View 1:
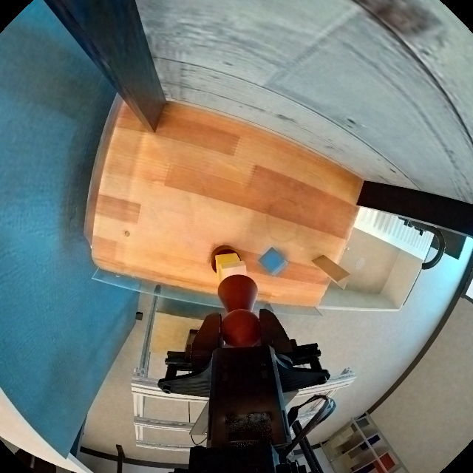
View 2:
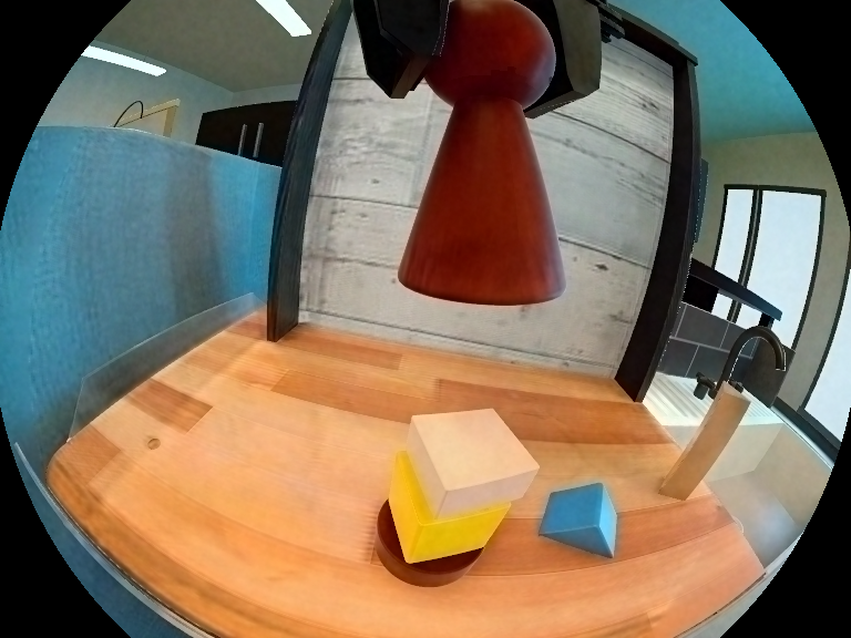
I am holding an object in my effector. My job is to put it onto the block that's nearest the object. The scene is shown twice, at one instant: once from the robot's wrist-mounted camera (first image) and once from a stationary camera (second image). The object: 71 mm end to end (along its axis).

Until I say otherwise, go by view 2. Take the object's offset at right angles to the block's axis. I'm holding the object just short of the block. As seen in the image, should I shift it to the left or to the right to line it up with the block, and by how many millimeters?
To the right, 9.2 mm
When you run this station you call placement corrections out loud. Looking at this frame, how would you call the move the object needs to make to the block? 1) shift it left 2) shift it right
2
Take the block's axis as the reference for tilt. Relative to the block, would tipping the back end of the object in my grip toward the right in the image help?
Yes
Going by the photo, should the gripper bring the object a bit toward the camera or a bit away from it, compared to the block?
A bit toward the camera, 4.4 mm.
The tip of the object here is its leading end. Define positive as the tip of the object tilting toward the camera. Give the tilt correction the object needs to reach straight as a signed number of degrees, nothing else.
4
